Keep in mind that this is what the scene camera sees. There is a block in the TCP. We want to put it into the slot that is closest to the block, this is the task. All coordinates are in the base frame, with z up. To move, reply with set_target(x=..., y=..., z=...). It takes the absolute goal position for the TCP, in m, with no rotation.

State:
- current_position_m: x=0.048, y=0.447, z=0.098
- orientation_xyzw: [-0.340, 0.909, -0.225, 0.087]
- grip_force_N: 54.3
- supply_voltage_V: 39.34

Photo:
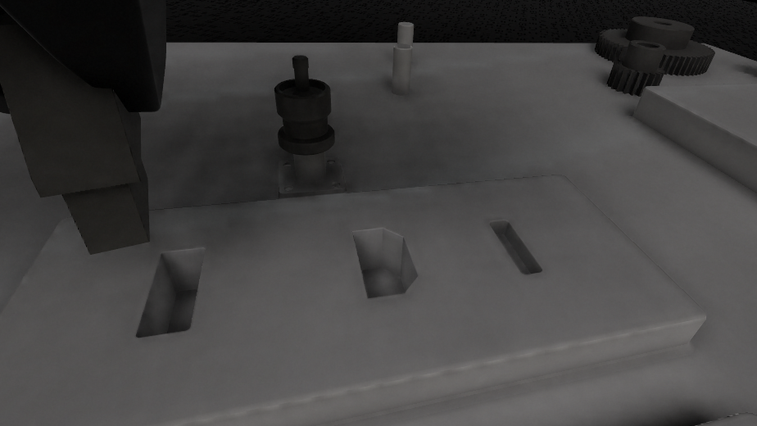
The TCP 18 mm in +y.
set_target(x=0.048, y=0.465, z=0.098)

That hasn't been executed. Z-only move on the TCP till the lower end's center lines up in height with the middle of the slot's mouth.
set_target(x=0.048, y=0.447, z=0.081)
